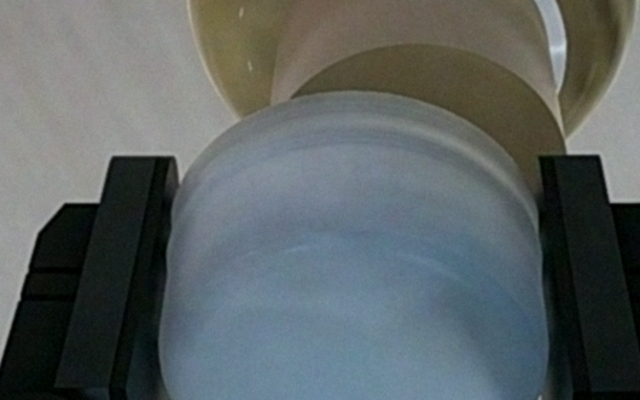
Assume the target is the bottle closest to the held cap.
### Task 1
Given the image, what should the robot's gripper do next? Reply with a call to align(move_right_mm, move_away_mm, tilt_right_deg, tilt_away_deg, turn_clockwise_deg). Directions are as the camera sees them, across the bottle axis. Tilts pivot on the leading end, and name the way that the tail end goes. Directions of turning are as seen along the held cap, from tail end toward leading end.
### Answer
align(6.8, -1.8, -1, -3, 0)
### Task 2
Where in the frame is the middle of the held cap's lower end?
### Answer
(354, 240)
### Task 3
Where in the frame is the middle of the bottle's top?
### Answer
(414, 174)
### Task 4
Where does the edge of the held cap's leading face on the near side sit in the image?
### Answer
(353, 89)
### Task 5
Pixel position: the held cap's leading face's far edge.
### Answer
(355, 373)
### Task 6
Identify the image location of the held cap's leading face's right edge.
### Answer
(540, 241)
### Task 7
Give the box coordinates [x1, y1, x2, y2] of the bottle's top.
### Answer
[263, 43, 568, 293]
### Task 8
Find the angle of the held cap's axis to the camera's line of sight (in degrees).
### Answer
41°
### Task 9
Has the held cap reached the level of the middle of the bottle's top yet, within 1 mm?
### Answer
no
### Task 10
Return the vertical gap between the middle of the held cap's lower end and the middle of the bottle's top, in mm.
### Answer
10 mm
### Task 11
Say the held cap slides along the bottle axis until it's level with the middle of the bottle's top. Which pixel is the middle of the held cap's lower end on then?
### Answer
(356, 186)
